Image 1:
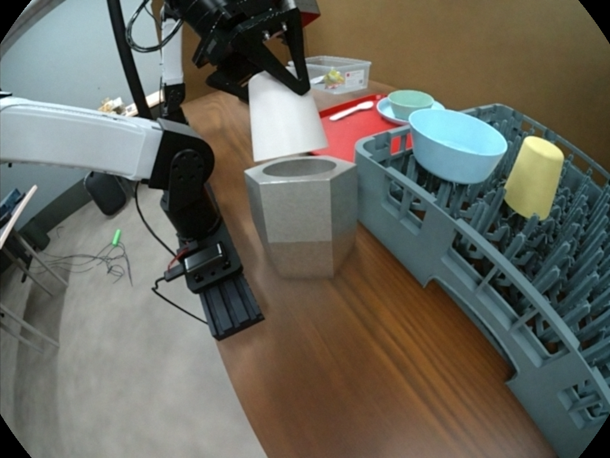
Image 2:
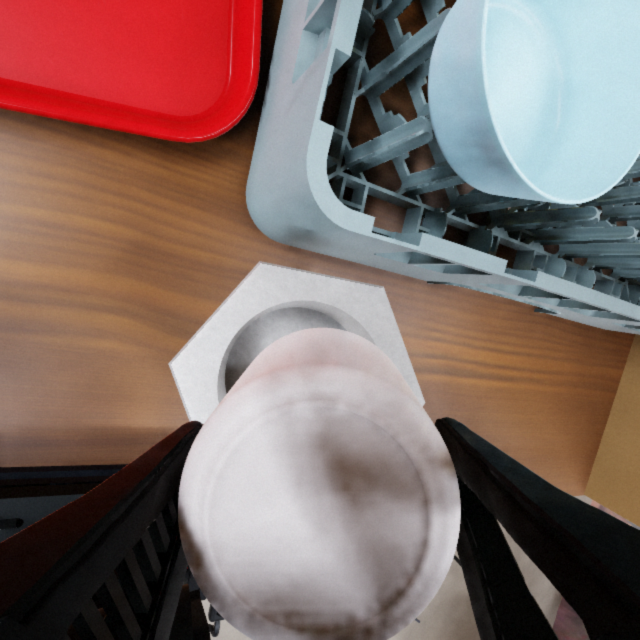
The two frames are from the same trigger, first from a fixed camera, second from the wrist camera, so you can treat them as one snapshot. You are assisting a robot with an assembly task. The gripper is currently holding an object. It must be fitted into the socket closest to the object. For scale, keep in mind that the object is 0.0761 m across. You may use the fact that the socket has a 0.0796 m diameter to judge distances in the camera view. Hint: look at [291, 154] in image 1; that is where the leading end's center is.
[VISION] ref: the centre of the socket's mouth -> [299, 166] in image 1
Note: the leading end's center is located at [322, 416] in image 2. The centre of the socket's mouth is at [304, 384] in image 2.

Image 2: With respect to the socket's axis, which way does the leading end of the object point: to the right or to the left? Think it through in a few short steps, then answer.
Leading end at [322, 416]
50 mm back along its center line: [320, 455]
If it were straight, that would be at [353, 454]
The difference has a component of 31.7 px to the left
At about 3.4 px/mm, that's 31.7 / 3.4 = 9.3 mm
Its back end leans asin(9.3 / 50) = 11° that way, so its leading end points to the right
Answer: right
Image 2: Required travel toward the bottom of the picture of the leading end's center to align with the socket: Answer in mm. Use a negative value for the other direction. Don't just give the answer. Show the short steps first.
Leading end at [322, 416], socket at [304, 384]
Gap along the axis ≈ 16.0 mm
Pushed straight in, it lands at [316, 409]
Its miss has a component of 25.1 px toward the bottom of the picture
Scale that way ≈ 2.14 px/mm
Offset = 25.1 / 2.14 = 11.7 mm
Answer: -11.7
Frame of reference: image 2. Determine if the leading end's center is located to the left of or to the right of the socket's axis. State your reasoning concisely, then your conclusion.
Leading end at [322, 416], socket at [304, 384]
Gap along the axis ≈ 16.0 mm
Pushed straight in, it lands at [316, 409]
Its miss has a component of 11.5 px to the right
Scale that way ≈ 2.1 px/mm
Offset = 11.5 / 2.1 = 5.5 mm
Answer: right
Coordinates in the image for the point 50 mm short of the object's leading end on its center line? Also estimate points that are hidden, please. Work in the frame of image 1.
[282, 106]
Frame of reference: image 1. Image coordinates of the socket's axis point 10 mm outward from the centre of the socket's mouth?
[298, 157]
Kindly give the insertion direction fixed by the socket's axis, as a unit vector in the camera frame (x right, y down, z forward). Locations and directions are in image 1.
[0.07, 0.88, 0.47]
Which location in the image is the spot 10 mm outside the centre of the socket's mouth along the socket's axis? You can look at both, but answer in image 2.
[307, 387]
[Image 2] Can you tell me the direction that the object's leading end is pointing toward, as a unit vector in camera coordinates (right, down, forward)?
[0.01, 0.05, 1.00]
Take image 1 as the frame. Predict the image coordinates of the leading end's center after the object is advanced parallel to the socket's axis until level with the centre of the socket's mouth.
[293, 169]
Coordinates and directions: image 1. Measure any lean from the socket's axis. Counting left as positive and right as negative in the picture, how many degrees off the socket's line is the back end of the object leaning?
6°
